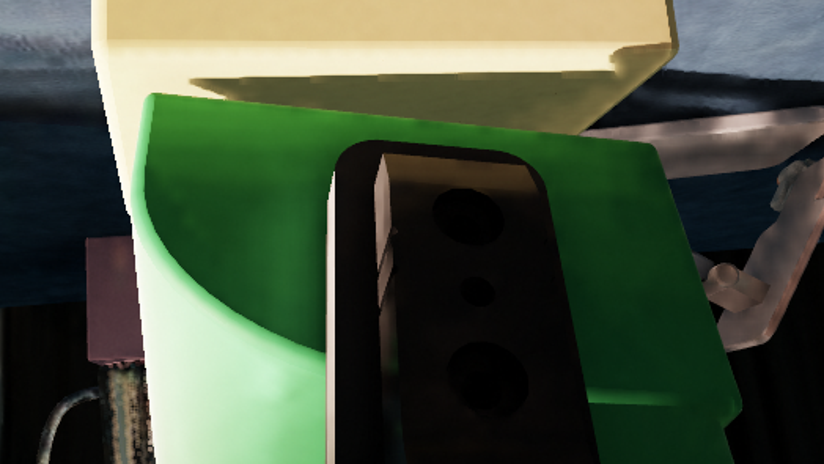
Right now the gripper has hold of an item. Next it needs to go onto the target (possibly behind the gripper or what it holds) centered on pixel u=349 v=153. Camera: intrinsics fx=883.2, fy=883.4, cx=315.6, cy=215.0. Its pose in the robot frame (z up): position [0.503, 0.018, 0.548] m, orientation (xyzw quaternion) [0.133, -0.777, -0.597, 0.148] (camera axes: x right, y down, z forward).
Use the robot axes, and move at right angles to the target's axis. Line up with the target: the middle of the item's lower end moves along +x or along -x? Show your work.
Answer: Move right ≈ -1.6 mm, along [-0.89, -0.45, 0.00]
Move to the far side ≈ -0.6 mm, along [-0.45, 0.89, 0.00]
x: -1.6 × -0.89 + -0.6 × -0.45 = 1.7 mm
Answer: +x

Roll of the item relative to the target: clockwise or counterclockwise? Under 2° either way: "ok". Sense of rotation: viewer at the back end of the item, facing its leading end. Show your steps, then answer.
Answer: Across its leading end, its midline runs from [155, 258] to [575, 279]
Matched to the target, that would run from [155, 257] to [574, 280]
So it's rolled about 0°
Answer: ok

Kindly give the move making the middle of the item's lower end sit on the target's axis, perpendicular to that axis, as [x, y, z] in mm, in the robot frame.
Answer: [1.7, 0.2, 0.0]

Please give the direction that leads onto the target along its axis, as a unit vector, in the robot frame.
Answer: [0.00, 0.00, -1.00]

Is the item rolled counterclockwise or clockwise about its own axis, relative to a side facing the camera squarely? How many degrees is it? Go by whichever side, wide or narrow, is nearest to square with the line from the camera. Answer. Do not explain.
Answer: 11° clockwise

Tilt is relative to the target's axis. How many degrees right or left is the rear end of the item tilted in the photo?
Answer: 2° left.

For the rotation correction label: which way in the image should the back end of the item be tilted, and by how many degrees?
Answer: Right, 2°

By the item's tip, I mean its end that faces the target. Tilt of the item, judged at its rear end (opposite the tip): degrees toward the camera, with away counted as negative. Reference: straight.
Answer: 24°

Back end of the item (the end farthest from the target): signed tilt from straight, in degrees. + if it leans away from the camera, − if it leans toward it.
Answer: -24°

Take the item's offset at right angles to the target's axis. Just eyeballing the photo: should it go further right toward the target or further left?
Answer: It should go further left.
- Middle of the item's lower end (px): [369, 269]
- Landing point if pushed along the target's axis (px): [359, 153]
